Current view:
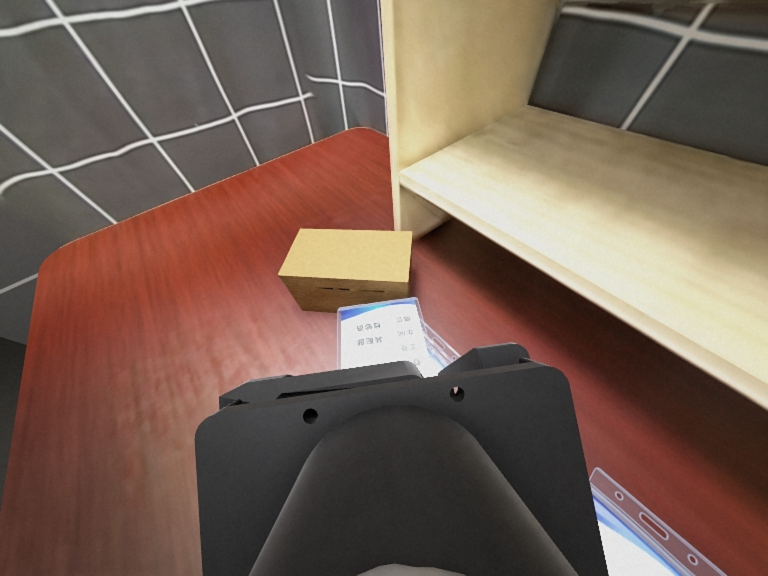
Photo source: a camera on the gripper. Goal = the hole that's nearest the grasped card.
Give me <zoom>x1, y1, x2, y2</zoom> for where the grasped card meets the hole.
<zoom>310, 230, 510, 430</zoom>
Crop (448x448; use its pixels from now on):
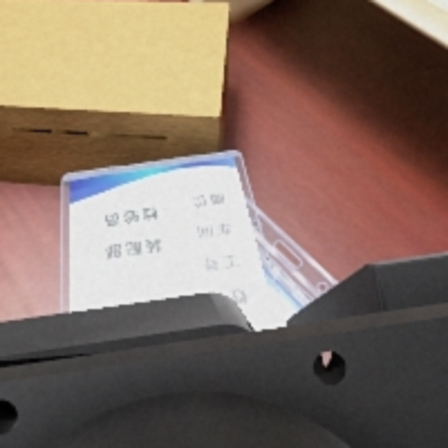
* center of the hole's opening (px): x=96, y=134
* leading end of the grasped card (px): x=151, y=161
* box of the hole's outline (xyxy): [12, 128, 184, 140]
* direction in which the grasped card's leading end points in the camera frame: [-0.12, -0.75, 0.66]
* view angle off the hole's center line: 57°
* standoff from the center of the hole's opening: 10 mm
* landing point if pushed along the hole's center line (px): x=154, y=140
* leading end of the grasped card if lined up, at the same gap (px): x=91, y=155

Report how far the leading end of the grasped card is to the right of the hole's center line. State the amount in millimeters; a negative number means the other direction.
24

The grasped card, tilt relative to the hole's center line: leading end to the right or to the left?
left

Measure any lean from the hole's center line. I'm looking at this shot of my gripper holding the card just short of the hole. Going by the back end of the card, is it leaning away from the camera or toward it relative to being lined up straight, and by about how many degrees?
Toward the camera, 8°

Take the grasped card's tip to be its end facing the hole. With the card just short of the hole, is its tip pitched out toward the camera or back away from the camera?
Back away from the camera
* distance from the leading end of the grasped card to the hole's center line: 24 mm
